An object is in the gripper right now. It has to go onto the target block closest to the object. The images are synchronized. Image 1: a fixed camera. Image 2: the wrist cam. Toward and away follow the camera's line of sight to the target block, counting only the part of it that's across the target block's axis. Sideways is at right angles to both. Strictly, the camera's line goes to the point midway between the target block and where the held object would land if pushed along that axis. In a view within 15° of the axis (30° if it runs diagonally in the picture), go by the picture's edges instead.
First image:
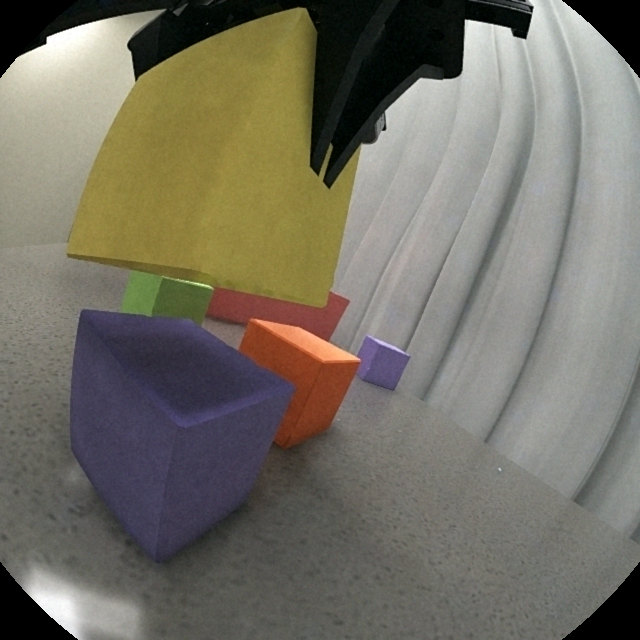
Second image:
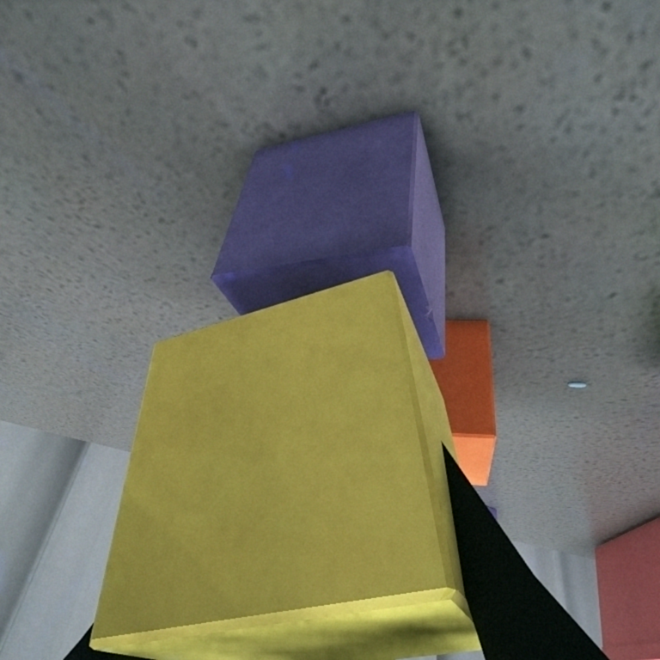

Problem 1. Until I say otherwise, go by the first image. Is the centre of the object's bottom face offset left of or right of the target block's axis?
left

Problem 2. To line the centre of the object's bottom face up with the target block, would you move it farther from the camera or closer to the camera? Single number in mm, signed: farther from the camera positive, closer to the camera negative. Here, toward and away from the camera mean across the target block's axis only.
5

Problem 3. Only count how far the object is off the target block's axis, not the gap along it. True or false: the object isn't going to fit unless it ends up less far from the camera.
False

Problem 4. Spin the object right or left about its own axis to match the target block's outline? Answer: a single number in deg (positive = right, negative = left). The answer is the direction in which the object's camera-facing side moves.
-1

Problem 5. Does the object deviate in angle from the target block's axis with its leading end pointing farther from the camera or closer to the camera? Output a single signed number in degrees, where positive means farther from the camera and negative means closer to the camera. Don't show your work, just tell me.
-8

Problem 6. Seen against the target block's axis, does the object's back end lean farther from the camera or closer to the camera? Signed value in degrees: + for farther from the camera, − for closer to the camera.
8

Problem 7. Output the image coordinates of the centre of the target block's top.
(186, 350)

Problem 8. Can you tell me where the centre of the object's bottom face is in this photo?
(194, 281)

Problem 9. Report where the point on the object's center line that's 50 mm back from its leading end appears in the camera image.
(244, 119)

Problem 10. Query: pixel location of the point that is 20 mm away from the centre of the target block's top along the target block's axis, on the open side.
(208, 285)

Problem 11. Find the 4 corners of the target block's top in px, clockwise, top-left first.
(79, 307), (190, 318), (298, 385), (182, 426)

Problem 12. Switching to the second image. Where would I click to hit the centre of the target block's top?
(334, 321)

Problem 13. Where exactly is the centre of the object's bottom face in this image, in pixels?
(313, 372)

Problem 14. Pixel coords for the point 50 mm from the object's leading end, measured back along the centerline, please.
(322, 588)

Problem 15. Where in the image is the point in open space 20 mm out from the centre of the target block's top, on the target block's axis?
(324, 382)

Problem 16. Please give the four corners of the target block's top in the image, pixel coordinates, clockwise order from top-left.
(207, 277), (411, 246), (446, 360), (282, 371)

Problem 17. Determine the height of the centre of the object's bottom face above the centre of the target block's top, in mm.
20 mm

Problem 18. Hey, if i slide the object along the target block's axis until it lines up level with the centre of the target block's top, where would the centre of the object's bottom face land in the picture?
(324, 308)

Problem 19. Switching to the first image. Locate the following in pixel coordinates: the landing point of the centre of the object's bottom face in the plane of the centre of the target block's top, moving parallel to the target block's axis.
(172, 351)
